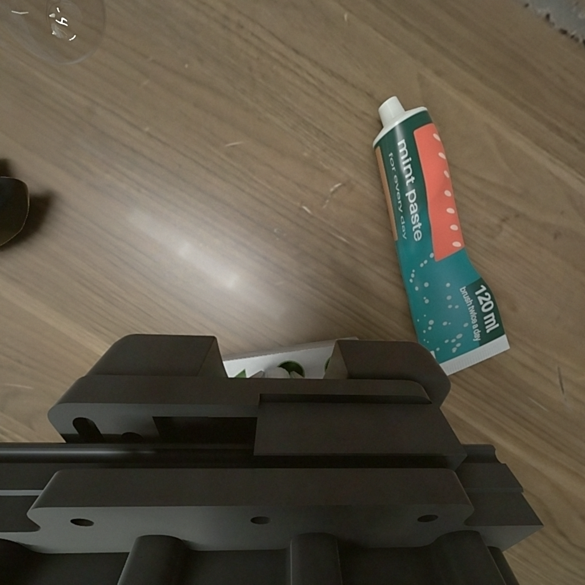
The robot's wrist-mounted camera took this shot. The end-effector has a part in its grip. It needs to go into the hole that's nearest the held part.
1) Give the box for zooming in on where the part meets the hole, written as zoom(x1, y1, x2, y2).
zoom(230, 340, 330, 440)
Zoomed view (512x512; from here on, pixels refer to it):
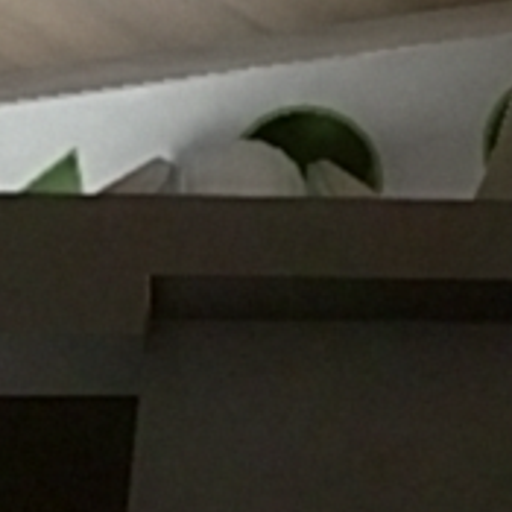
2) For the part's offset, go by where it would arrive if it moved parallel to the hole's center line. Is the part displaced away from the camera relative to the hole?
Yes
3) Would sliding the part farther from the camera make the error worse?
Yes
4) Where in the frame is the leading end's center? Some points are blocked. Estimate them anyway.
[239, 204]
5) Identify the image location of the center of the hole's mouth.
[304, 181]
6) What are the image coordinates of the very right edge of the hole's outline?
[376, 185]
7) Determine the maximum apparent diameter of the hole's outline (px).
145
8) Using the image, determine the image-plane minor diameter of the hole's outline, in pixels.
138
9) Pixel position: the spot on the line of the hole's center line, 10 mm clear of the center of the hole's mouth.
[303, 217]
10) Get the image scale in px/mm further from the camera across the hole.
7.4
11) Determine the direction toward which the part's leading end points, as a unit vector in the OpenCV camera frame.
[-0.09, -0.11, 0.99]
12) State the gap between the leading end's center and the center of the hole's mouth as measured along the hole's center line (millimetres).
1.9
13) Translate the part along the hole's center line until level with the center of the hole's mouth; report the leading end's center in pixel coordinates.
[240, 198]
